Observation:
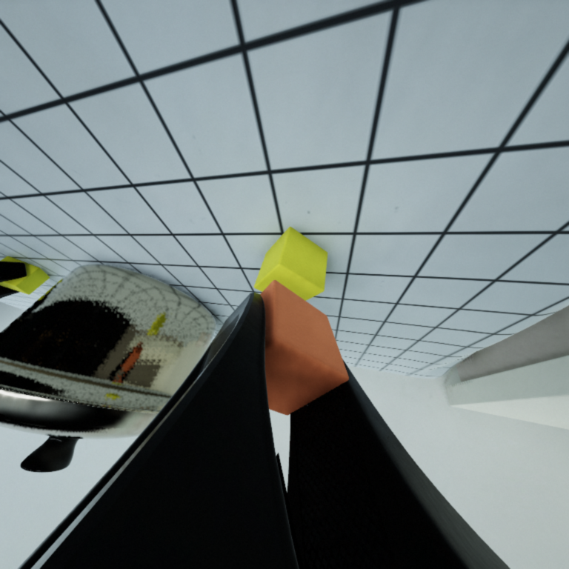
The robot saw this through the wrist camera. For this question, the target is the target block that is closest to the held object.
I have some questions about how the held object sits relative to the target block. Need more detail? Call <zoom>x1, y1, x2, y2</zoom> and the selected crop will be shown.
<zoom>180, 160, 460, 440</zoom>
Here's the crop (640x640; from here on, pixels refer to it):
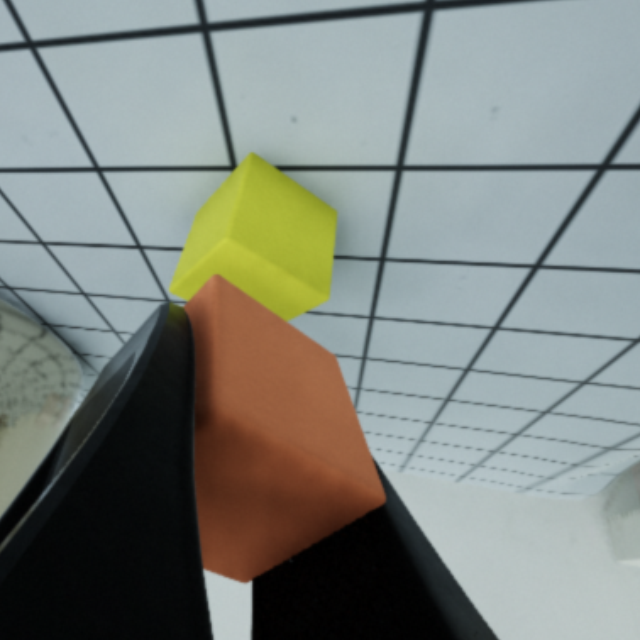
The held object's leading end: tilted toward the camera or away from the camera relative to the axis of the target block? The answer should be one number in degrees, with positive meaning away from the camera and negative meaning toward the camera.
25
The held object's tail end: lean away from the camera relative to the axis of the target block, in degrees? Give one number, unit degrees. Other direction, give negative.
-25
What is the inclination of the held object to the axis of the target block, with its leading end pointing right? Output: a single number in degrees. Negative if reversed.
-10
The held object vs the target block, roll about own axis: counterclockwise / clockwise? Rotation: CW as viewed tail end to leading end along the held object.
Clockwise
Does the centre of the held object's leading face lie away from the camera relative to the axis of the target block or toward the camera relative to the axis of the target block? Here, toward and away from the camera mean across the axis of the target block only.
Toward
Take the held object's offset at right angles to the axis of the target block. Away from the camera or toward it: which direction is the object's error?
Toward the camera.
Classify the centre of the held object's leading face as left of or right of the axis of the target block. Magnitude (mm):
Right, 0.1 mm
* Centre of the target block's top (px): (244, 296)
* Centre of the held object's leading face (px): (228, 363)
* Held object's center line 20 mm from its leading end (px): (231, 441)
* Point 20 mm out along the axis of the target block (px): (228, 361)
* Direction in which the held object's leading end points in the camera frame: [-0.04, -0.53, 0.85]
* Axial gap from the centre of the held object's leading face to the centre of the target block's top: 26.1 mm
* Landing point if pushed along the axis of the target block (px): (250, 270)
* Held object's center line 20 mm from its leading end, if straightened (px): (206, 458)
